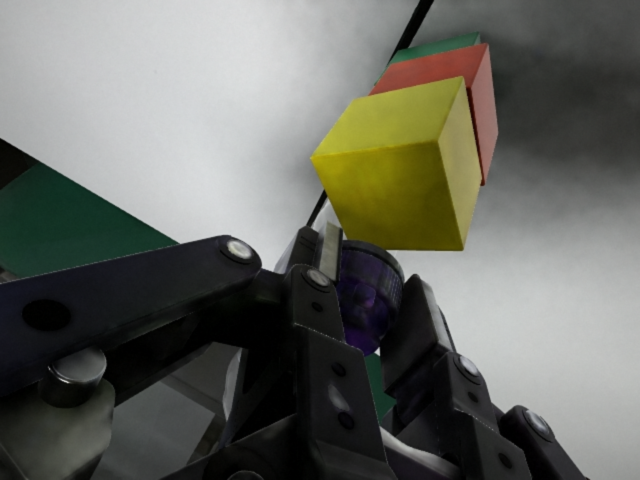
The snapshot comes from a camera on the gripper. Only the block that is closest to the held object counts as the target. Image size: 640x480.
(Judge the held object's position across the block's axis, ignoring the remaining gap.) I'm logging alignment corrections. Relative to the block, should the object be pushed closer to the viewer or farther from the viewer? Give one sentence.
It should be pushed closer to the viewer.
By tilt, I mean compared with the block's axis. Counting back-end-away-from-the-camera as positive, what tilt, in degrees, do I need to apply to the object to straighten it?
7 degrees
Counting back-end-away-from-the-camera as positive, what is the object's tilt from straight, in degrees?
-7 degrees
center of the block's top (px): (386, 205)
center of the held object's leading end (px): (358, 273)
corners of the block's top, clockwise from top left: (308, 157), (437, 139), (464, 252), (351, 251)
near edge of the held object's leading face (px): (372, 242)
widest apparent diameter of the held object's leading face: 92 px
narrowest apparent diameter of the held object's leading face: 62 px
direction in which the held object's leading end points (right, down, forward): [0.27, -0.65, 0.71]
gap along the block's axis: 30.7 mm
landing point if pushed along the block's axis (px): (384, 216)
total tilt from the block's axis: 9 degrees
